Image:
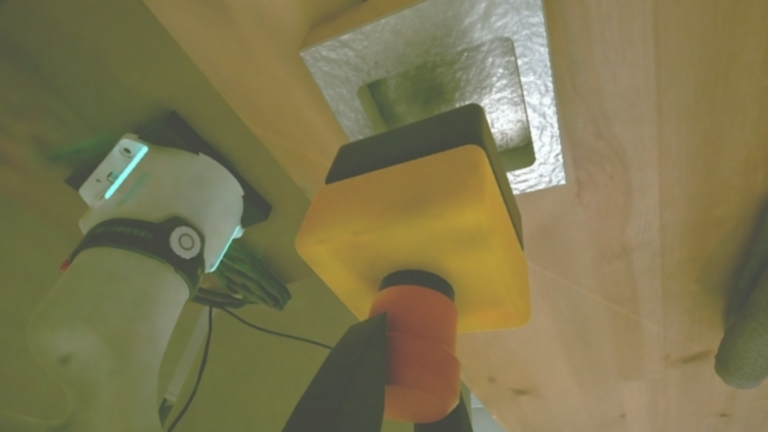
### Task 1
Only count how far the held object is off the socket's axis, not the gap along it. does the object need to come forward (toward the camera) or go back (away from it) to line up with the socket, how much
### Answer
forward, 10 mm
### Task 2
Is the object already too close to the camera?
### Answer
No
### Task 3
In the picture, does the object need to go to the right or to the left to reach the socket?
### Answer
It needs to go to the right.
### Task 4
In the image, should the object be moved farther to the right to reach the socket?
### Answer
Yes
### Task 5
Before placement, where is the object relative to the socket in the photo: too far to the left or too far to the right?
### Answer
It's too far to the left.
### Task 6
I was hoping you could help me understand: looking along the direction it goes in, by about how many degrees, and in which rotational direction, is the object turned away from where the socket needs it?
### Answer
4° counterclockwise
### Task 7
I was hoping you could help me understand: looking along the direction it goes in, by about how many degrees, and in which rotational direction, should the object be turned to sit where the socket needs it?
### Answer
4° clockwise
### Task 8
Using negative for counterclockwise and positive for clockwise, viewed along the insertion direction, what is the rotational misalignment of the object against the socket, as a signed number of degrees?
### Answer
-4°
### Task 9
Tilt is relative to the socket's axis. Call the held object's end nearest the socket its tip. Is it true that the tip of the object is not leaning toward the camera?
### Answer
Yes
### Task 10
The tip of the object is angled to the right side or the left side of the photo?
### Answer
It is angled to the right side.
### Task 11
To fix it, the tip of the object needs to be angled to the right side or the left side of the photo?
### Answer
It needs to be angled to the left side.
